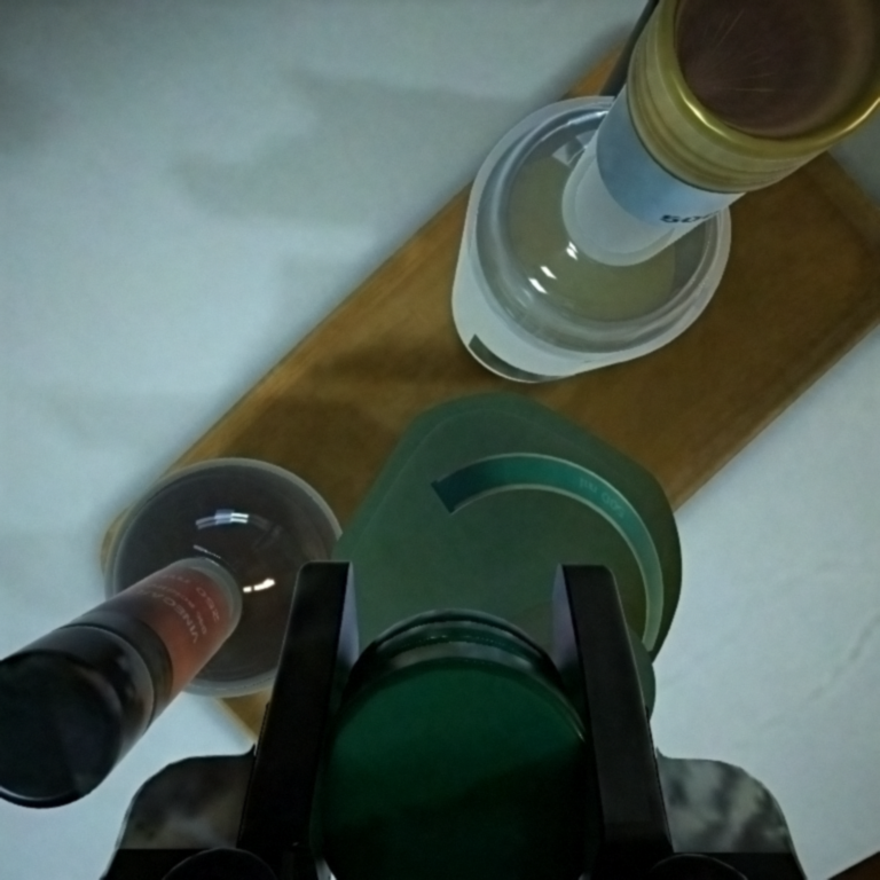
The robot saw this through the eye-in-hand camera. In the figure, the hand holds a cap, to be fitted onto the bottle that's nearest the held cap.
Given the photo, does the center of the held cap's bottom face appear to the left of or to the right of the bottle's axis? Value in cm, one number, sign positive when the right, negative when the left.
-1.6
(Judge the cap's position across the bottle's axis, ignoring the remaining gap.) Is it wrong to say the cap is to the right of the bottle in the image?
Yes
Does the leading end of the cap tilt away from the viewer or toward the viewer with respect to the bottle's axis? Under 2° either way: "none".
none
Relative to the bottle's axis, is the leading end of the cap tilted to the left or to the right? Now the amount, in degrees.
Right, 1°
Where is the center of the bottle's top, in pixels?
(565, 690)
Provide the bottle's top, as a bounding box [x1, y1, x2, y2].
[474, 600, 655, 779]
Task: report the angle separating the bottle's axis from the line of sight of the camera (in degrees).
22°
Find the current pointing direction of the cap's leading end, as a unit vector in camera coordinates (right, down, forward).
[0.00, -0.03, 1.00]
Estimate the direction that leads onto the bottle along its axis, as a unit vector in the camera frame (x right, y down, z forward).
[-0.01, -0.04, 1.00]
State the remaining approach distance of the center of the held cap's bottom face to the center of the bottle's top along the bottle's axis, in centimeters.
0.3 cm
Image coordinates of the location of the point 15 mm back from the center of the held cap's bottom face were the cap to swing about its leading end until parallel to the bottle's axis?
(457, 770)
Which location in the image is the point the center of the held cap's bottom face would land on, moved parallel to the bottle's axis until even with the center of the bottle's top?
(453, 712)
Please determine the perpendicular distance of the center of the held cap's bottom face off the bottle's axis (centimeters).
1.6 cm
